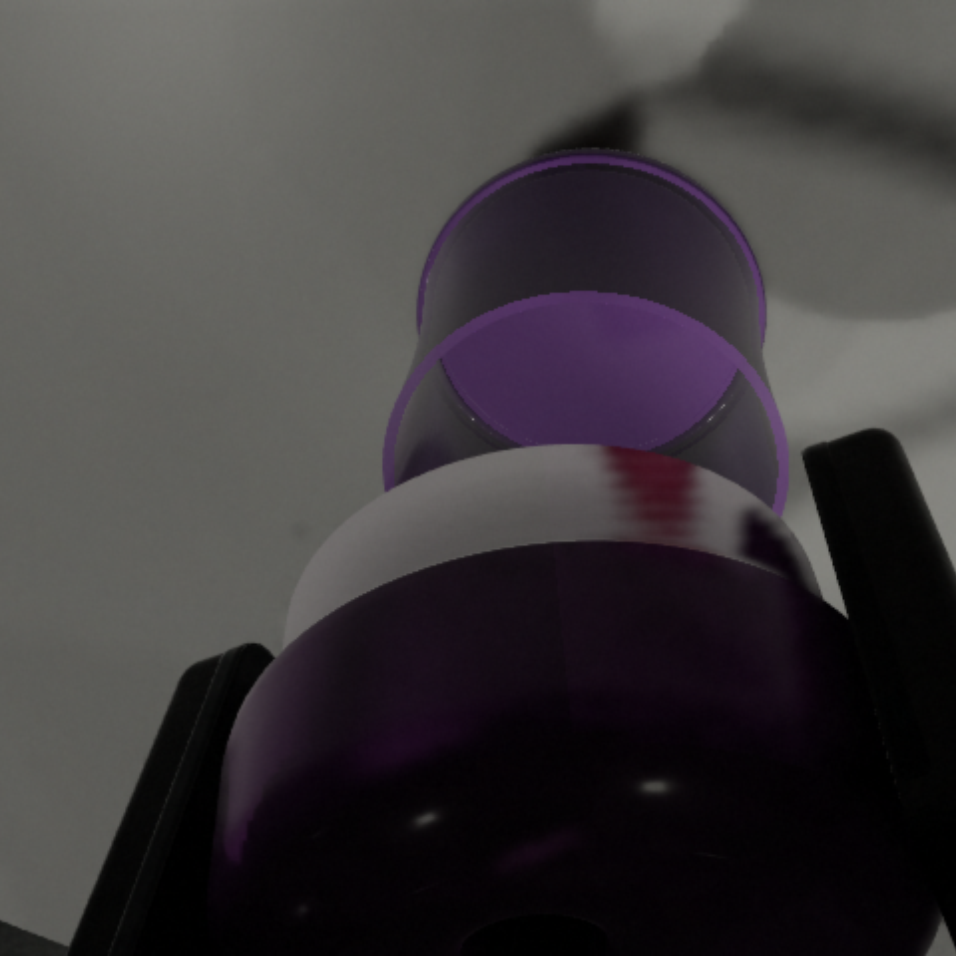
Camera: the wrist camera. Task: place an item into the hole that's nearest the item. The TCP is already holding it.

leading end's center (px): (554,646)
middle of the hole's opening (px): (584,479)
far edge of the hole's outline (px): (576,632)
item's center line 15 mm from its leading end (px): (571,818)
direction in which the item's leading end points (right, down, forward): [-0.06, -0.67, 0.74]
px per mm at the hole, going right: 9.3
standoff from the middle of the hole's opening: 42.6 mm
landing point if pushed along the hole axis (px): (570,386)
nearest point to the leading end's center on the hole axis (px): (573,758)

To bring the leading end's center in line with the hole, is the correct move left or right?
right

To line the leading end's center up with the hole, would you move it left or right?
right

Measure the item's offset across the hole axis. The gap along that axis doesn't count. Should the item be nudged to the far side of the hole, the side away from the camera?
Yes

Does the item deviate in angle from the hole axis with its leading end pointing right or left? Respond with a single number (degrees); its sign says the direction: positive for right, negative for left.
-7

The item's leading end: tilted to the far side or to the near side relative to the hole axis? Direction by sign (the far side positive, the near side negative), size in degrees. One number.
-11

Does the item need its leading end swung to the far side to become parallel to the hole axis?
yes
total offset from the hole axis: 11.3 mm
